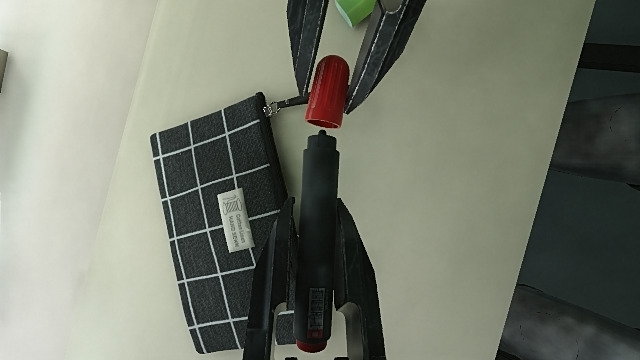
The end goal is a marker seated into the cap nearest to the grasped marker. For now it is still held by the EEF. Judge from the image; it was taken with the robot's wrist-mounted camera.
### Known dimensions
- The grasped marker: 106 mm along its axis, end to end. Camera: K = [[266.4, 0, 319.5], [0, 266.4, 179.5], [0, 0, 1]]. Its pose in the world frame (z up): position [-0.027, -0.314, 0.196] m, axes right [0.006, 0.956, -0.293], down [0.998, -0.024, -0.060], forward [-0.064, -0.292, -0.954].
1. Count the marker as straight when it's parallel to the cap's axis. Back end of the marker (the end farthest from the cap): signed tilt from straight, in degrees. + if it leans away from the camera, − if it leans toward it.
-10°

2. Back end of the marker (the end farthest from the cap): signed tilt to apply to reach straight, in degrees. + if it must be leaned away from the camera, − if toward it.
10°

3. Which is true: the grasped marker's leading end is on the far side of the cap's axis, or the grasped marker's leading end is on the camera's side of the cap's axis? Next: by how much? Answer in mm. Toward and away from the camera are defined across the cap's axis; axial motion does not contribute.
Can't tell exactly from this view: probably between 5.0 mm to the camera's side and 7.0 mm to the far side. A closer look or another angle would help.

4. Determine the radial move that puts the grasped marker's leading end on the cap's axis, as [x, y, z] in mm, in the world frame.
[-0.1, -0.5, 0.2]

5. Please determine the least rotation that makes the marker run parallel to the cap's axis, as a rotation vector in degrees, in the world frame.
[1, 6, -11]

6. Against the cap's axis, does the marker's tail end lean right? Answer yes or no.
yes

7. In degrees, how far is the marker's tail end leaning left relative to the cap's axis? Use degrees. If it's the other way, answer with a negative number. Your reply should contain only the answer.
-8
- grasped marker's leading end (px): [322, 129]
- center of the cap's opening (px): [322, 124]
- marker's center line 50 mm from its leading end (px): [317, 226]
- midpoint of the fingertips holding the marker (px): [318, 197]
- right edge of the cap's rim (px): [338, 127]
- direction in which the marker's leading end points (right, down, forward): [0.05, -0.99, 0.14]
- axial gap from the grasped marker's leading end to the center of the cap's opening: 2.8 mm
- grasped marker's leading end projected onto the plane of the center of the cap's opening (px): [323, 124]
